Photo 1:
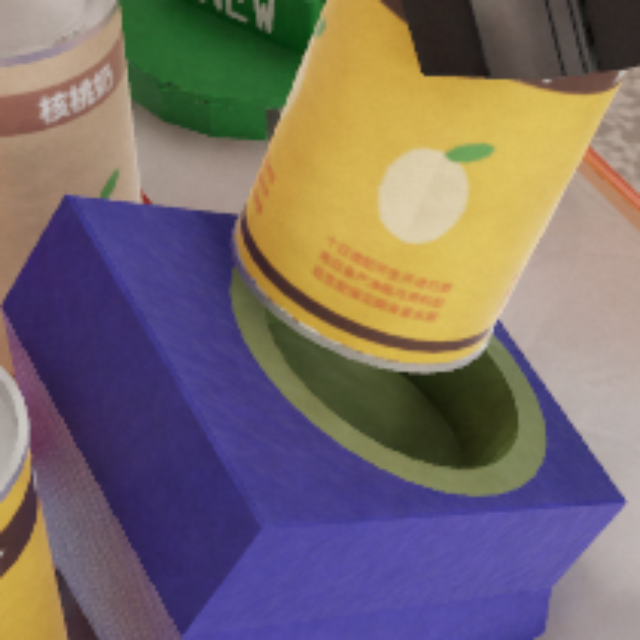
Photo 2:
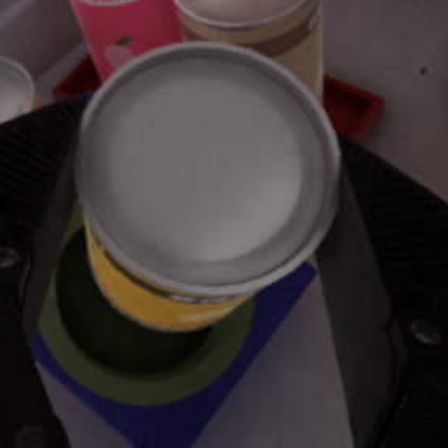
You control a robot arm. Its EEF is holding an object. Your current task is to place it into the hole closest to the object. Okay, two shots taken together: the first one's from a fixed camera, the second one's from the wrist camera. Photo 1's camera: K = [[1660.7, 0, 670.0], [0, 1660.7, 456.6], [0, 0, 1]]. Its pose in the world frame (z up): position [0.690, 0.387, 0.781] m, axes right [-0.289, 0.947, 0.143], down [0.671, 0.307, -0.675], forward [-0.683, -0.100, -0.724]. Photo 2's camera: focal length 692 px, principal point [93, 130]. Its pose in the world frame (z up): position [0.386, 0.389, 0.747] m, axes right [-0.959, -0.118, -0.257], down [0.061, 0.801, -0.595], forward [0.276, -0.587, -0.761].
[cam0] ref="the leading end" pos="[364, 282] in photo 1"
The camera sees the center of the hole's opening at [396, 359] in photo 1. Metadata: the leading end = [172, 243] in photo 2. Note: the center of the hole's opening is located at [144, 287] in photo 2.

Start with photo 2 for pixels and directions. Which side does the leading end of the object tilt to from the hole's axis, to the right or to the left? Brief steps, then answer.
Leading end at [172, 243]
50 mm back along its center line: [187, 207]
If it were straight, that would be at [196, 234]
The difference has a component of 7.6 px to the left
At about 3.48 px/mm, that's 7.6 / 3.48 = 2.2 mm
Its back end leans asin(2.2 / 50) = 3° that way, so its leading end points to the right
Answer: right
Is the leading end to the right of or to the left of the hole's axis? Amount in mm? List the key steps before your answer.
Leading end at [172, 243], hole at [144, 287]
Gap along the axis ≈ 5.9 mm
Pushed straight in, it lands at [170, 244]
Its miss has a component of 27.5 px to the right
Scale that way ≈ 2.76 px/mm
Offset = 27.5 / 2.76 = 10.0 mm
Answer: right, 10.0 mm
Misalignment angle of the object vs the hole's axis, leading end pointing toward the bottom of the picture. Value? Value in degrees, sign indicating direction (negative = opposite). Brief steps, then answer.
Leading end at [172, 243]
50 mm back along its center line: [187, 207]
If it were straight, that would be at [196, 234]
The difference has a component of 27.6 px toward the top of the picture
At about 3.51 px/mm, that's 27.6 / 3.51 = 7.9 mm
Its back end leans asin(7.9 / 50) = 9° that way, so its leading end points toward the bottom of the picture
Answer: 9
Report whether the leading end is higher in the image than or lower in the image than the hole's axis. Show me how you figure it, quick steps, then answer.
Leading end at [172, 243], hole at [144, 287]
Gap along the axis ≈ 5.9 mm
Pushed straight in, it lands at [170, 244]
Its miss has a component of 43.0 px toward the top of the picture
Scale that way ≈ 2.82 px/mm
Offset = 43.0 / 2.82 = 15.2 mm
Answer: higher
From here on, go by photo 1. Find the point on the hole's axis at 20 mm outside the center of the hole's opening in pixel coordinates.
[443, 295]
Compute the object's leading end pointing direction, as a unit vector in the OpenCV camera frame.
[-0.45, 0.72, 0.52]
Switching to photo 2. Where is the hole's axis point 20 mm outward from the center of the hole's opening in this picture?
[149, 287]
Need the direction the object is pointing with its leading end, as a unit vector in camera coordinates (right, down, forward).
[0.02, 0.36, 0.93]
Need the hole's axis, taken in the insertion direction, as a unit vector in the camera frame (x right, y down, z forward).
[-0.02, 0.21, 0.98]
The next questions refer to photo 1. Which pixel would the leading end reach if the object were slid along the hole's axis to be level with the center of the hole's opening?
[351, 301]
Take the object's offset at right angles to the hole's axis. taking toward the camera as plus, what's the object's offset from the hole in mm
-9.5 mm
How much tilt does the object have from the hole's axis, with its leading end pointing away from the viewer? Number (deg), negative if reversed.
3
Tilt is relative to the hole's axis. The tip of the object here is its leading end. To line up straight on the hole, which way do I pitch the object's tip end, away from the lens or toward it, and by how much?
Toward the lens, 3°
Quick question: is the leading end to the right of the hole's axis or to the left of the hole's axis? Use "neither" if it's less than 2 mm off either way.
left
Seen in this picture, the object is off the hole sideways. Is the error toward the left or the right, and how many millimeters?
Toward the left, 15.6 mm
